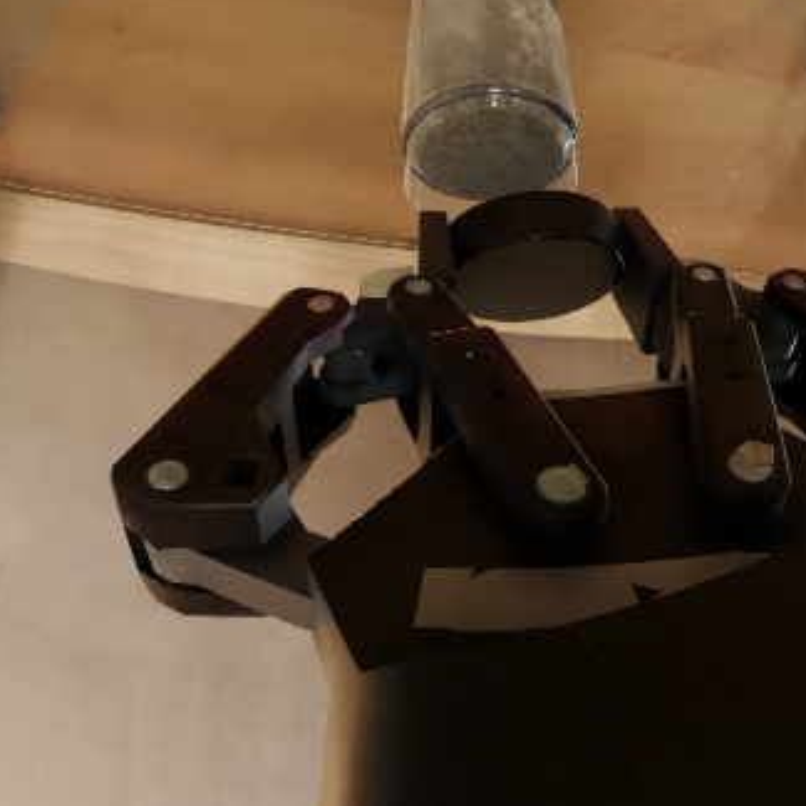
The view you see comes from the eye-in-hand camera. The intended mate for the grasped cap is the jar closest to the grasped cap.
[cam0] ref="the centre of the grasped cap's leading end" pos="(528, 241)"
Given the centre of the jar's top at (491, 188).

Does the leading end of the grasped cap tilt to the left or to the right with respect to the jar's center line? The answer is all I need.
Left
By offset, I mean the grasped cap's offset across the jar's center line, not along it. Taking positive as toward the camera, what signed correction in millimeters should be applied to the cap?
+19 mm
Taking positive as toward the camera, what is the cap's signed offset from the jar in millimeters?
-19 mm
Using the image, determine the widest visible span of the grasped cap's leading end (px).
178 px
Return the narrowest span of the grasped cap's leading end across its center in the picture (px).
91 px
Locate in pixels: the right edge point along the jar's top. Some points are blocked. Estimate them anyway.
(578, 183)
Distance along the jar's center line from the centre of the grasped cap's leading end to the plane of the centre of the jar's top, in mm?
3 mm
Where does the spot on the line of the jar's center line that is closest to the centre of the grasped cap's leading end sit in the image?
(491, 201)
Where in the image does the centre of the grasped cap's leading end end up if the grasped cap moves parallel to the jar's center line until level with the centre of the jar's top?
(527, 229)
